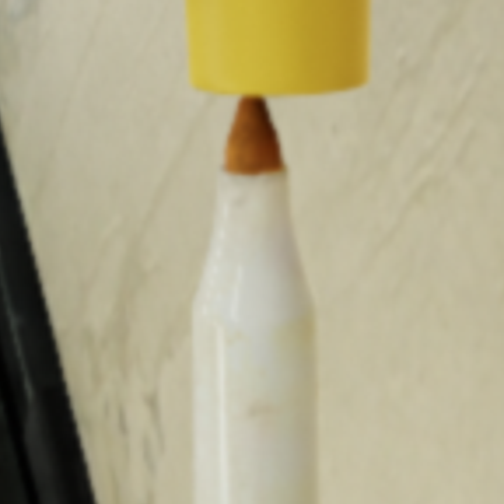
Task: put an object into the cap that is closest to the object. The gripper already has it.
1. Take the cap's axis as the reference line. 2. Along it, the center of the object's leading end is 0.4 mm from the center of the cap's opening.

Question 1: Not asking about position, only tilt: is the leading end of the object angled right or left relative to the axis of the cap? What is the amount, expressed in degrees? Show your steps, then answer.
Leading end at [252, 92]
20 mm back along its center line: [257, 406]
If it were straight, that would be at [261, 414]
The difference has a component of 4.2 px left
At about 15.74 px/mm, that's 4.2 / 15.74 = 0.3 mm
Its rear end leans asin(0.3 / 20) = 1° that way, so its leading end points right
So: Right, 1 degree
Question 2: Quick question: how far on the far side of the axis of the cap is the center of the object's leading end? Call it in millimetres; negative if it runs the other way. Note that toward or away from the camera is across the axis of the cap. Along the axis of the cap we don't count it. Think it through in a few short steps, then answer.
Leading end at [252, 92], cap at [279, 83]
Gap along the axis ≈ 0.4 mm
Pushed straight in, it lands at [252, 85]
Its miss has a component of 1.6 px closer to the camera
Scale that way ≈ 2.4 px/mm
Offset = 1.6 / 2.4 = 0.7 mm
So: -0.7
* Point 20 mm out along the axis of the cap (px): [287, 404]
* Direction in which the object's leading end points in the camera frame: [-0.01, -0.90, -0.43]
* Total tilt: 4 degrees
